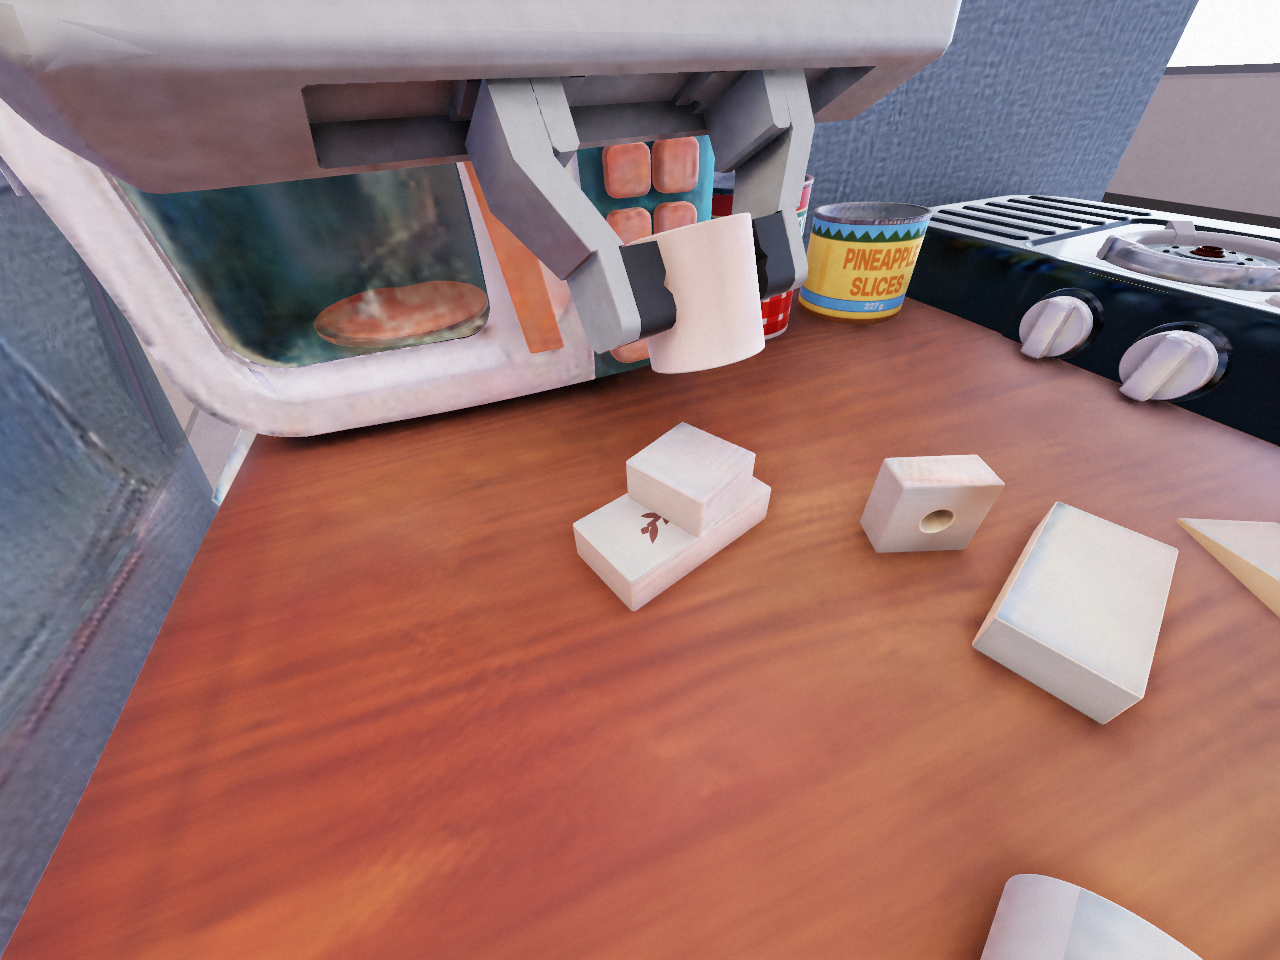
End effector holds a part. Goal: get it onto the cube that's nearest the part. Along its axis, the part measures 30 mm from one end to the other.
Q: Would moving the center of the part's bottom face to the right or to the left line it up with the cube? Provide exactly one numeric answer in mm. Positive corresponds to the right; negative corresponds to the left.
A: -2.9
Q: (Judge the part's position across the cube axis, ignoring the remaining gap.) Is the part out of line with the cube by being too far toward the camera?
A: Yes
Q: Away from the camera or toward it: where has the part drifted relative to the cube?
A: Toward it
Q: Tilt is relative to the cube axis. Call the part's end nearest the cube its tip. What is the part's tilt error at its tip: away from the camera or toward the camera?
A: The tip is off by 14.3° toward the camera.
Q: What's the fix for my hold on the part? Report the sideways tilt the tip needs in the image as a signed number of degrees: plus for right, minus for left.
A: -12.9°
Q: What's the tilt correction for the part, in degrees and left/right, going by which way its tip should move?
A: 12.9° left
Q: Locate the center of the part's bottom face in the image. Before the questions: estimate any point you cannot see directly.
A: [707, 357]
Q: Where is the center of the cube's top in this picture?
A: [691, 457]
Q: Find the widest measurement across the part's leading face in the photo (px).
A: 115
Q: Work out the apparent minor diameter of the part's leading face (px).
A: 23
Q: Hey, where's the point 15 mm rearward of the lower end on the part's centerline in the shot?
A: [697, 296]
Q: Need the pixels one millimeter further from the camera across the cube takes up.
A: 1.9
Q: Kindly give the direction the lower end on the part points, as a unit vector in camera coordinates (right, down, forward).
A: [0.22, 0.89, 0.40]
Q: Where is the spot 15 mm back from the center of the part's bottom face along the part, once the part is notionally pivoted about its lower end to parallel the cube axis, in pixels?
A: [711, 298]
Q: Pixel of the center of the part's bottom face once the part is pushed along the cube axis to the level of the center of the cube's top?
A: [699, 465]
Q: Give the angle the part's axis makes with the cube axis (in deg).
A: 19.2
